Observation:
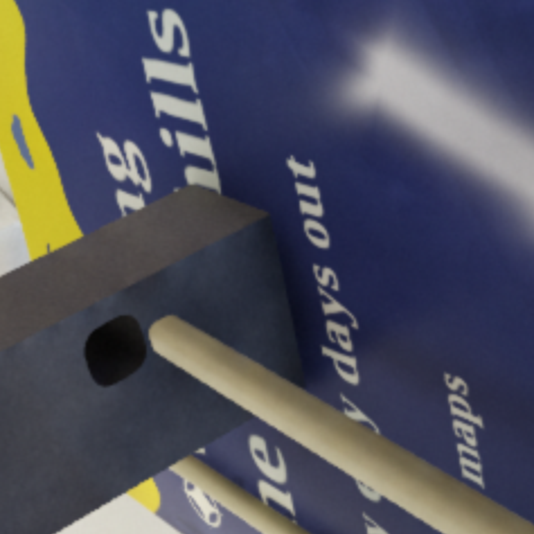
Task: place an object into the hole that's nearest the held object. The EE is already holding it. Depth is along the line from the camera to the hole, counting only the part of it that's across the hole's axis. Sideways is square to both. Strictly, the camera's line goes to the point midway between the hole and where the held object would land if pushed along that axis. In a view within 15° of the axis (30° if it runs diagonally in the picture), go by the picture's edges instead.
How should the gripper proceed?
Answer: Tilt the object's tail end 5.7° away from the camera, pivoting on its leading end. Move the object 5.8 mm down in the image. Then guide it straight in.
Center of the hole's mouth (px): [115, 350]
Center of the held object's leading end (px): [165, 333]
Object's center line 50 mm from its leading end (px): [381, 464]
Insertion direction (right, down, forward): [-0.51, -0.22, 0.83]
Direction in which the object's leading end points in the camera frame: [-0.43, -0.19, 0.88]
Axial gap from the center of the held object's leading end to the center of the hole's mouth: 8.2 mm
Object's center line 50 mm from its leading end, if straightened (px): [412, 473]
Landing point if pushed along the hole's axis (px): [135, 316]
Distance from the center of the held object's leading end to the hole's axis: 5.8 mm
